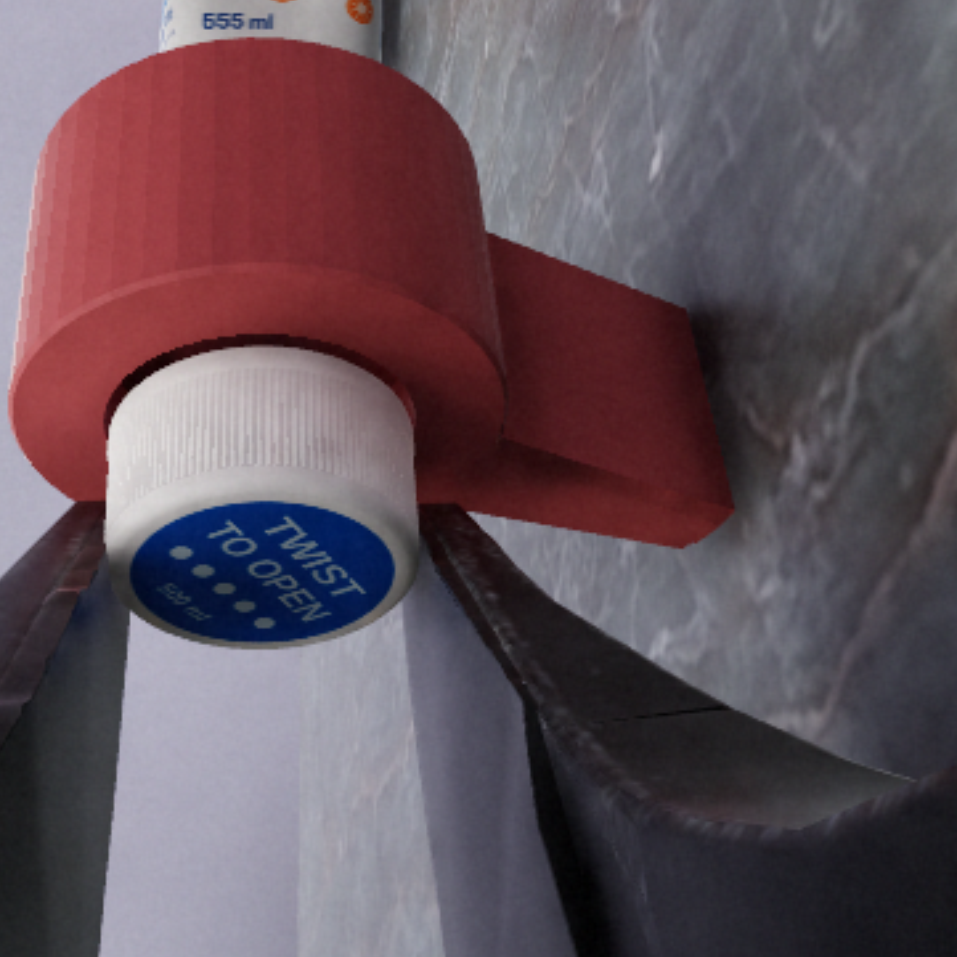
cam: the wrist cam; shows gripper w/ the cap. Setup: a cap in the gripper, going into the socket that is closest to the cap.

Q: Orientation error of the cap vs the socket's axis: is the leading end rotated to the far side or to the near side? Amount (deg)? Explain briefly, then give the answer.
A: Leading end at (261, 444)
10 mm back along its center line: (262, 527)
If it were straight, that would be at (262, 531)
The difference has a component of 3.8 px to the near side
At about 5.09 px/mm, that's 3.8 / 5.09 = 0.7 mm
Its back end leans asin(0.7 / 10) = 4° that way, so its leading end points to the far side
Answer: Far side, 4°
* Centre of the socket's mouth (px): (260, 428)
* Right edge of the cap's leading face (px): (412, 442)
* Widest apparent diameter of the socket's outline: 311 px
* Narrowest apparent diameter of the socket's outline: 172 px
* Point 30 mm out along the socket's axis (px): (263, 708)
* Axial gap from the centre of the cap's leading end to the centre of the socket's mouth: 2.0 mm
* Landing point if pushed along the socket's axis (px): (261, 427)
